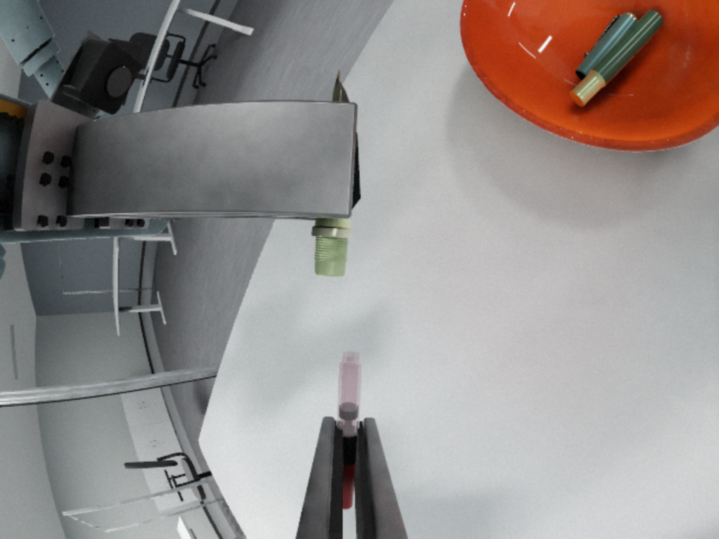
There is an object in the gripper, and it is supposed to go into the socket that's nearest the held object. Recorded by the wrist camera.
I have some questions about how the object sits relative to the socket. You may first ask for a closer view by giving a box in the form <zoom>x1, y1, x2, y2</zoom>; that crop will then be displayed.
<zoom>280, 250, 510, 480</zoom>
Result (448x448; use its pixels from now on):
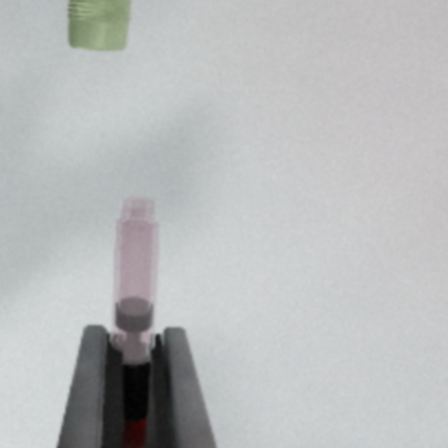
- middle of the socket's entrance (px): x=97, y=47
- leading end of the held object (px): x=138, y=202
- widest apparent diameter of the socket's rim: 50 px
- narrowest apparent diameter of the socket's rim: 7 px
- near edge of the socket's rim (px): x=96, y=50
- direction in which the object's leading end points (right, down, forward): [0.05, -0.99, -0.12]
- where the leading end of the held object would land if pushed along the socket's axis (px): x=148, y=44
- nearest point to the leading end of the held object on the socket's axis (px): x=90, y=214

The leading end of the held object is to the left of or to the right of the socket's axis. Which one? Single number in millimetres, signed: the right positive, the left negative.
7.4

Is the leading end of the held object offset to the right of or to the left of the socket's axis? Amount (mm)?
right, 7.4 mm

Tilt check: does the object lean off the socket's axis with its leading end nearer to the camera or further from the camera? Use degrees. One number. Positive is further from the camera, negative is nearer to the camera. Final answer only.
-1

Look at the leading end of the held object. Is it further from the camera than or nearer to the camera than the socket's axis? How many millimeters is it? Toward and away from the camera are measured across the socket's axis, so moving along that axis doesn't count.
Unclear from this view: somewhere between 2.0 mm further and 12.0 mm further. I'd look again from closer, or from another side.
